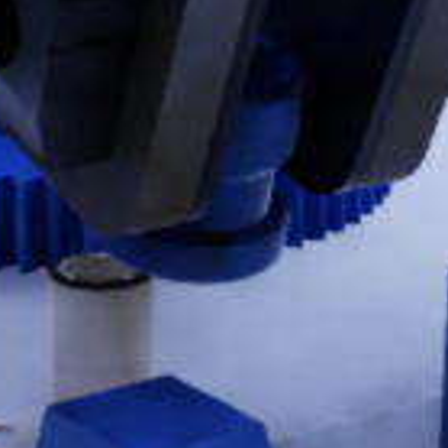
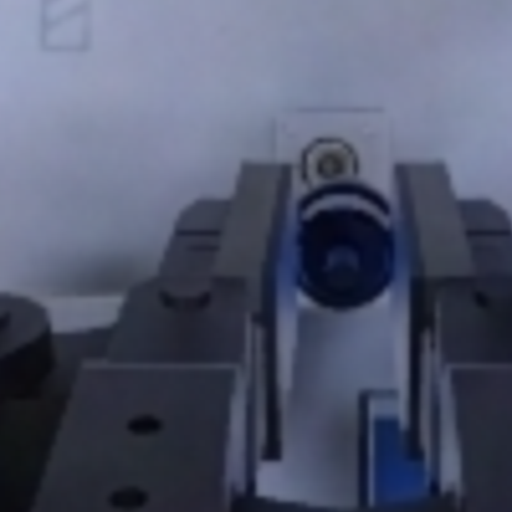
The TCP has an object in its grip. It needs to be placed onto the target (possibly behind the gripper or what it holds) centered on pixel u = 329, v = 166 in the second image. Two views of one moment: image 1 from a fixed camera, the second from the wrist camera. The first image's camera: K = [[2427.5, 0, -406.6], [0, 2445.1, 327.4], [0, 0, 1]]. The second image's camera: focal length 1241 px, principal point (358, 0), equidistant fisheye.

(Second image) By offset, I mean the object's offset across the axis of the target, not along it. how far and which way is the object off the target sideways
2 mm right

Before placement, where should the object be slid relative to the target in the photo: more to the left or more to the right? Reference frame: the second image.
It should be slid more to the left.

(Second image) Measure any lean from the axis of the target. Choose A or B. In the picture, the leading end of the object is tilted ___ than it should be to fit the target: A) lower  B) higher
B

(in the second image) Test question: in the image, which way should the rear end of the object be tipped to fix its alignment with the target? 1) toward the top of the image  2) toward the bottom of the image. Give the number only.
1

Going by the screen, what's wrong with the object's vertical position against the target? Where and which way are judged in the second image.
It's low

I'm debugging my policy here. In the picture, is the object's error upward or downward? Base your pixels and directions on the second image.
Downward
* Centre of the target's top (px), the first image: (101, 266)
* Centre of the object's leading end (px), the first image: (185, 239)
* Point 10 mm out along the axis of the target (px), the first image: (99, 147)
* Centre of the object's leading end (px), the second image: (343, 228)
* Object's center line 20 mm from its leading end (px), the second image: (342, 270)
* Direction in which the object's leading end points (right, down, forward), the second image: [0.00, -0.08, 1.00]
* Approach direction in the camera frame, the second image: [0.01, 0.16, 0.99]
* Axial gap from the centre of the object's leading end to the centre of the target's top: 4 mm
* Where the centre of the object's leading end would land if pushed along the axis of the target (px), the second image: (344, 227)
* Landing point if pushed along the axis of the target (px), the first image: (185, 290)

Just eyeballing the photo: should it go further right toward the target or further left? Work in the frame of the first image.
It should go further left.
